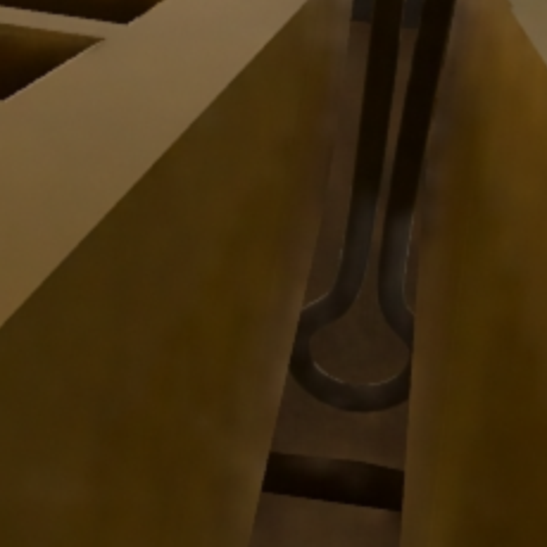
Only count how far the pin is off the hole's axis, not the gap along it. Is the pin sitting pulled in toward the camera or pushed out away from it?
Pushed out away from the camera, 3 mm.
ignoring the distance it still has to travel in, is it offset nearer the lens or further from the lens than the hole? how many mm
further from the lens, 3 mm
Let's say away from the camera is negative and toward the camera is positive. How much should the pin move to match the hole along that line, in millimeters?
+3 mm
